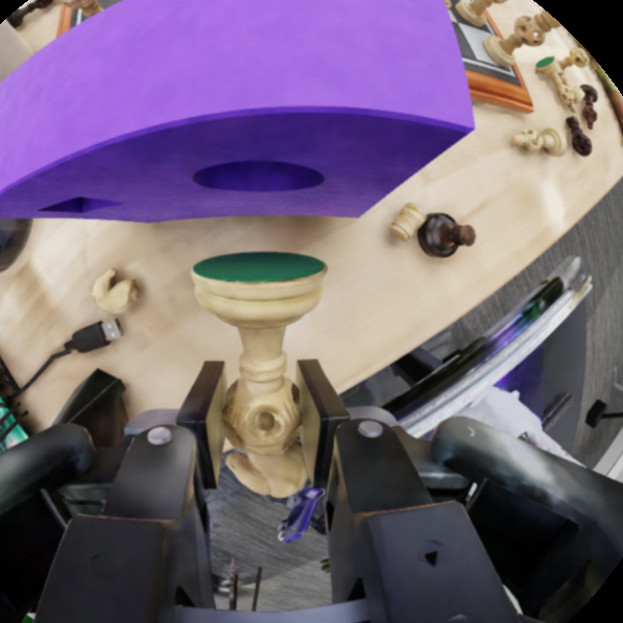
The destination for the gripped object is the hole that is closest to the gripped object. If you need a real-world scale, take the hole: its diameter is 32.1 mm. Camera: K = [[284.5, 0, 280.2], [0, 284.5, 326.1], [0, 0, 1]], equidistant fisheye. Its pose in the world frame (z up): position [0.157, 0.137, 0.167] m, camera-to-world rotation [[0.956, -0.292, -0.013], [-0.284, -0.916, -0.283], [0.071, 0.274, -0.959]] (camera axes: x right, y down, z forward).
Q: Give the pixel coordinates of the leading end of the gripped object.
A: (259, 262)
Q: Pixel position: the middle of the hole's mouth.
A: (258, 179)
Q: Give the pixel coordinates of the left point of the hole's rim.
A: (193, 181)
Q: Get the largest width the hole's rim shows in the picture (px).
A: 132 px
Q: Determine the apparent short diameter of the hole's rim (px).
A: 31 px
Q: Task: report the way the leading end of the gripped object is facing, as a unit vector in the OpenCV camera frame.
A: [0.00, -0.91, -0.42]
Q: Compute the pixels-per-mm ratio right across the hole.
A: 4.1
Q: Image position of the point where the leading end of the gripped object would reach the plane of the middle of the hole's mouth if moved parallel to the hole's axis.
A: (260, 174)
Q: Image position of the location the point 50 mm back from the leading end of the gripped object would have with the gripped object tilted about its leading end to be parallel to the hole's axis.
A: (260, 442)
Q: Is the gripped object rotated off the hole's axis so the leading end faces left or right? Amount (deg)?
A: Left, 1°
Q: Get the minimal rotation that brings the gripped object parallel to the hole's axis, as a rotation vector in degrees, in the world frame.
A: [-8, 3, -1]
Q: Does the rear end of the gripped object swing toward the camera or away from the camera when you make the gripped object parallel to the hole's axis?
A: Toward
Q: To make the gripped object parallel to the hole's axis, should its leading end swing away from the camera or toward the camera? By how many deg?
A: Away, 9°
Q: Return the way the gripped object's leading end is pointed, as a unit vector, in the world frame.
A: [0.27, 0.95, 0.15]
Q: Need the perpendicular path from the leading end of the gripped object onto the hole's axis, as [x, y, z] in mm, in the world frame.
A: [-0.5, 0.1, -4.9]
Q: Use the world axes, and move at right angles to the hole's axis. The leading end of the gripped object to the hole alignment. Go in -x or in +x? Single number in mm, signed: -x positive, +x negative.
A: +0.5
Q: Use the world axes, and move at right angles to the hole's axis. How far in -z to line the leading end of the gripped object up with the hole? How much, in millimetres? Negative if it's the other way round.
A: +4.9
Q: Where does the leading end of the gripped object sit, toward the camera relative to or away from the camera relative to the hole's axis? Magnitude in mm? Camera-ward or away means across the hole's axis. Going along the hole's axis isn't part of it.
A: Toward, 4.9 mm
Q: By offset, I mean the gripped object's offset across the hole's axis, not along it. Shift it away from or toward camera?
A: Away
